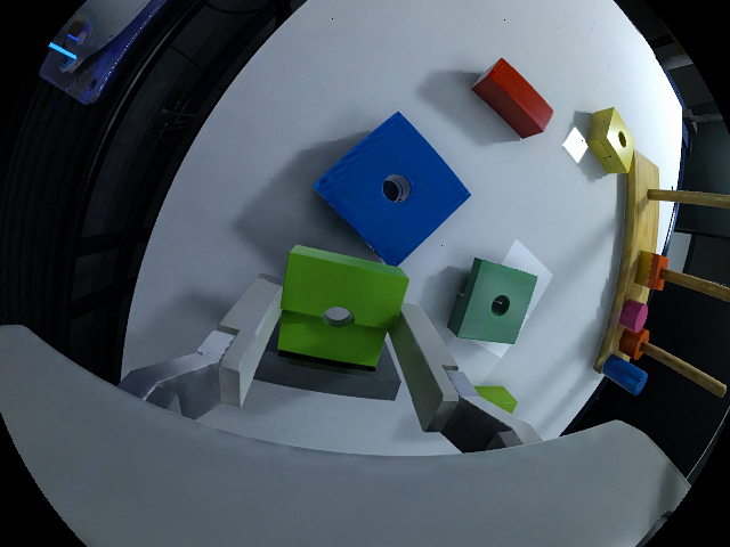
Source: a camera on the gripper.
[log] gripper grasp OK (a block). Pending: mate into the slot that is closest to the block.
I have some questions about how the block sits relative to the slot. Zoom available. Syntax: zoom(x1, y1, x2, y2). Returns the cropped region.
zoom(240, 220, 420, 400)
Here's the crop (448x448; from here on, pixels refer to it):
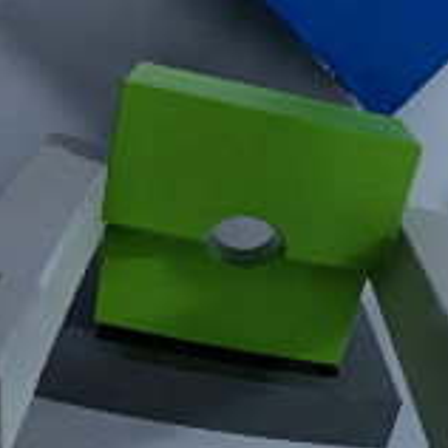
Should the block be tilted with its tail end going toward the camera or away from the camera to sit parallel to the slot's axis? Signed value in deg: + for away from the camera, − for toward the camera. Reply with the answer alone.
4
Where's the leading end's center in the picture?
[218, 335]
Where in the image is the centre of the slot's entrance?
[217, 349]
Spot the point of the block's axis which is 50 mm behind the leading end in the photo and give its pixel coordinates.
[263, 140]
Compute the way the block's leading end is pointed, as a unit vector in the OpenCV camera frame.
[-0.24, 0.94, 0.25]
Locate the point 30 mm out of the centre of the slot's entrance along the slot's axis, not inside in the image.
[239, 238]
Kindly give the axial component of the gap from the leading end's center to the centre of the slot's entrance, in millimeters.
4.2 mm
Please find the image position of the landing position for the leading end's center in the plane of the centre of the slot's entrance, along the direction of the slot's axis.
[215, 349]
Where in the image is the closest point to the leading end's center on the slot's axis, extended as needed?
[219, 335]
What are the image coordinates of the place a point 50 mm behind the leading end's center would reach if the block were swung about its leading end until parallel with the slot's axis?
[258, 135]
